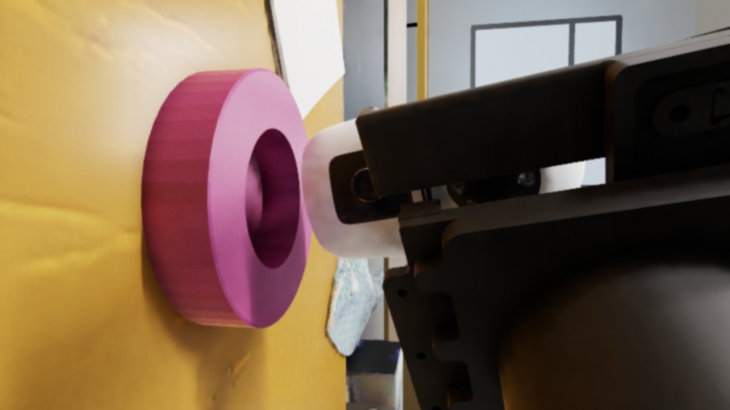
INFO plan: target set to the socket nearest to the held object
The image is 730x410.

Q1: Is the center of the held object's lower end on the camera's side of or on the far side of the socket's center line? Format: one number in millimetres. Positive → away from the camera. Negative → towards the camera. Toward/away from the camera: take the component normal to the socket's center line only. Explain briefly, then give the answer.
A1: Leading end at [320, 197], socket at [277, 198]
Gap along the axis ≈ 20.5 mm
Pushed straight in, it lands at [281, 196]
Its miss has a component of 4.2 px away from the camera
Scale that way ≈ 0.77 px/mm
Offset = 4.2 / 0.77 = 5.5 mm
=> 5.5
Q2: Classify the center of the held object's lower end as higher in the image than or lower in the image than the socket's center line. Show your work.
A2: Leading end at [320, 197], socket at [277, 198]
Gap along the axis ≈ 20.5 mm
Pushed straight in, it lands at [281, 196]
Its miss has a component of 1.8 px up in the image
Scale that way ≈ 2.03 px/mm
Offset = 1.8 / 2.03 = 0.9 mm
=> higher
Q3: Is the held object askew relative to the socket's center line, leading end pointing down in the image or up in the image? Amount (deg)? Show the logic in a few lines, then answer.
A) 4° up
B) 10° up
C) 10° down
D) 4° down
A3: Leading end at [320, 197]
20 mm back along its center line: [360, 190]
If it were straight, that would be at [360, 197]
The difference has a component of 7.1 px up in the image
At about 2.07 px/mm, that's 7.1 / 2.07 = 3.4 mm
Its back end leans asin(3.4 / 20) = 10° that way, so its leading end points down in the image
=> C
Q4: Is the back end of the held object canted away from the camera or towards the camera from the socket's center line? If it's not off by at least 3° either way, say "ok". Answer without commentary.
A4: ok
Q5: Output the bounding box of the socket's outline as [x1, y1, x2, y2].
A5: [245, 128, 300, 268]
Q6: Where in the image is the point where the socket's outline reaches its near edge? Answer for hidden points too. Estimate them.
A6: [244, 198]
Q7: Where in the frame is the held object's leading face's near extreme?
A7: [301, 197]
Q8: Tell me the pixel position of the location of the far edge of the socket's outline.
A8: [300, 198]
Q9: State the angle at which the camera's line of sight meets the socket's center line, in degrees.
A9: 68
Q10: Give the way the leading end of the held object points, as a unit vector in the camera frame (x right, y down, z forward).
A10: [-0.97, 0.17, 0.19]
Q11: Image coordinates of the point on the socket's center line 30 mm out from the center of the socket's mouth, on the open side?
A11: [337, 198]
